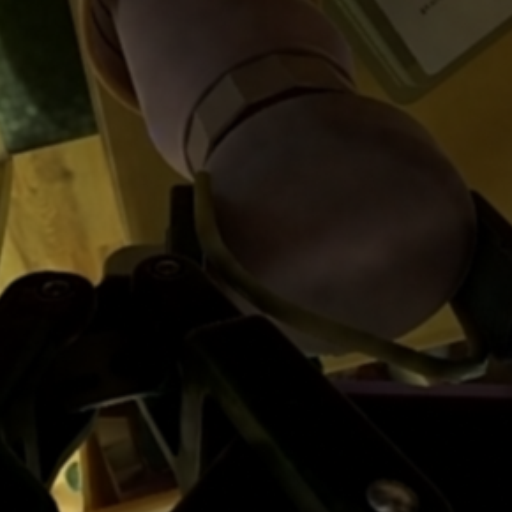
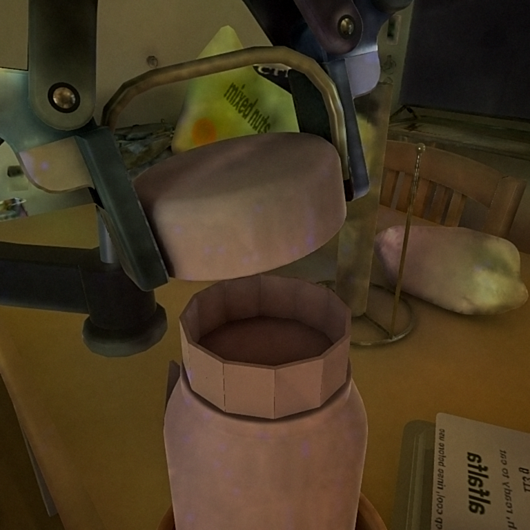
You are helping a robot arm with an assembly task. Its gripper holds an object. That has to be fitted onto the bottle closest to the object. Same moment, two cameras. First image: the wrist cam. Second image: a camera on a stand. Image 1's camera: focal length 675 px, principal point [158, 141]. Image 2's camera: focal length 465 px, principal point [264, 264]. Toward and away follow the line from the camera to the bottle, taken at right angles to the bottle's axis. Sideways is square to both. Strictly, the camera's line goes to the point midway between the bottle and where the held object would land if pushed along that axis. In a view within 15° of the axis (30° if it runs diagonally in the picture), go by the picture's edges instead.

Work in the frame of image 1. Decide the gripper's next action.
Swing the object's tail end 8 degrees to the right and 9 degrees further from the camera, pivoting on its leading end. Shift the object 8 mm further from the camera. Then push it straight on.
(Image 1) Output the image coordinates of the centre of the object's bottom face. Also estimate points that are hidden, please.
[319, 208]
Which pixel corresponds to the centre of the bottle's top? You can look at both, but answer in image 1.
[293, 167]
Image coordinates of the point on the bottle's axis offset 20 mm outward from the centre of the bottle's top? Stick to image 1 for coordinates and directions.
[320, 210]
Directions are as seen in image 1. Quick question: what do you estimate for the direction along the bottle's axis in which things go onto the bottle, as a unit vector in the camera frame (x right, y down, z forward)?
[-0.17, -0.51, 0.84]
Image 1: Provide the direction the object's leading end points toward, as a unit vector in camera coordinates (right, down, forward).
[0.03, -0.46, 0.89]
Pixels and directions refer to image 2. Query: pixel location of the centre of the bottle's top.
[266, 313]
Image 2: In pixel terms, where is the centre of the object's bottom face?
[243, 226]
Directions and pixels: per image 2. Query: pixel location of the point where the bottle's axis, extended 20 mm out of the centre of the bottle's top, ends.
[266, 255]
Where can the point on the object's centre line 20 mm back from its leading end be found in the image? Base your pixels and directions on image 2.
[227, 160]
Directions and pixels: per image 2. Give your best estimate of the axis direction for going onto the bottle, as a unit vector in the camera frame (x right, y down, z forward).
[-0.01, 0.89, 0.45]
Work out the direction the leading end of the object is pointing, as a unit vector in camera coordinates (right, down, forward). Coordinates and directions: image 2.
[0.19, 0.86, 0.48]
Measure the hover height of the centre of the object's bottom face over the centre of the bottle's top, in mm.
27
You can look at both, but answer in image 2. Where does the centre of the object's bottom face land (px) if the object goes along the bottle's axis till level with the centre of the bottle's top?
[244, 306]
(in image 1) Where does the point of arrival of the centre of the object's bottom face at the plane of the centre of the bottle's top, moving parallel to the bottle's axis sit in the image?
[282, 147]
